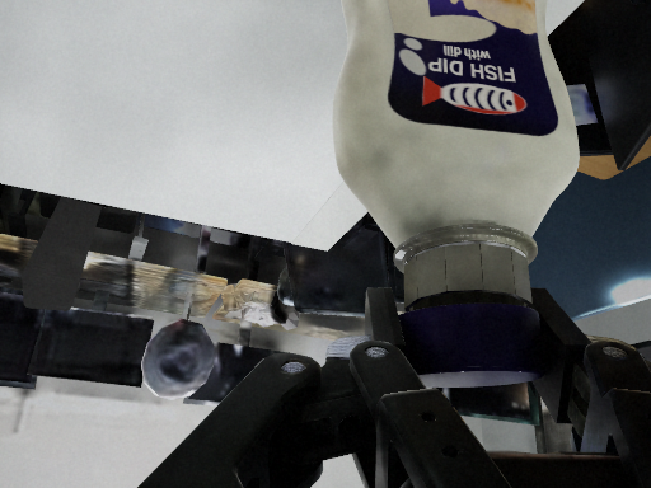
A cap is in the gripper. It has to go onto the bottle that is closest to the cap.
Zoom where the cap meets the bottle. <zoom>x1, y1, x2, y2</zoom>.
<zoom>300, 160, 550, 410</zoom>
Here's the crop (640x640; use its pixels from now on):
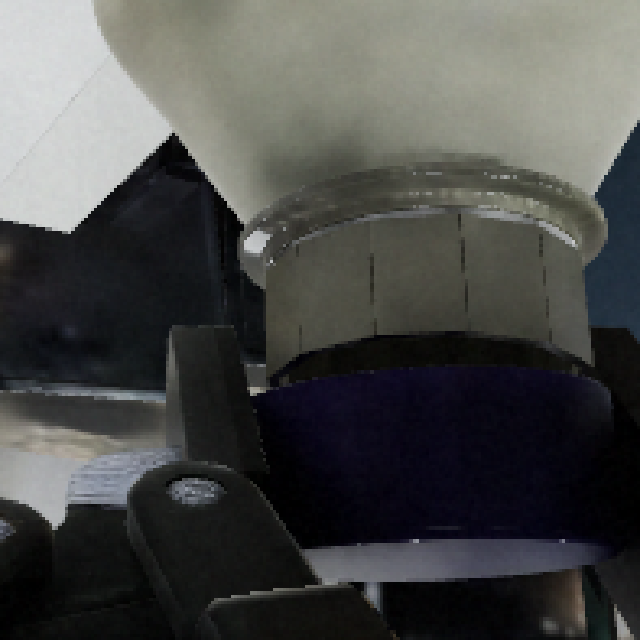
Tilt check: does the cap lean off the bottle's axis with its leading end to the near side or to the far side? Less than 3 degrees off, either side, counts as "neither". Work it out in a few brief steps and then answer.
If it were straight, the cap would be seen about 73° from end-on
It's seen about 78° from end-on
Its rear end leans 78 - 73 = 5° to the far side, so its leading end points to the near side
Answer: near side
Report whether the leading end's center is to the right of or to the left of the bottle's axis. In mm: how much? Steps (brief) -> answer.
Leading end at (412, 405), bottle at (427, 386)
Gap along the axis ≈ 2.3 mm
Pushed straight on, it lands at (411, 386)
Its miss has a component of 16.7 px left
Scale that way ≈ 9.31 px/mm
Offset = 16.7 / 9.31 = 1.8 mm
Answer: 1.8 mm left
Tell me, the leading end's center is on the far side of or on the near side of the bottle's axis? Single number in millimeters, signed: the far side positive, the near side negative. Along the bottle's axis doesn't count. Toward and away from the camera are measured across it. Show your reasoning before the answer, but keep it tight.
Leading end at (412, 405), bottle at (427, 386)
Gap along the axis ≈ 2.3 mm
Pushed straight on, it lands at (411, 386)
Its miss has a component of 1.3 px to the near side
Scale that way ≈ 2.8 px/mm
Offset = 1.3 / 2.8 = 0.5 mm
Answer: -0.5
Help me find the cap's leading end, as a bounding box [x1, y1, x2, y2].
[226, 360, 610, 441]
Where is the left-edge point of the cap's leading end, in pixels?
(225, 414)
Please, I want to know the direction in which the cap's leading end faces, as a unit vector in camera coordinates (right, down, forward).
[0.00, -0.94, 0.34]
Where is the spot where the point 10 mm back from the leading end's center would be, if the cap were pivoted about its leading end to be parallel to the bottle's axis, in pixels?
(417, 495)
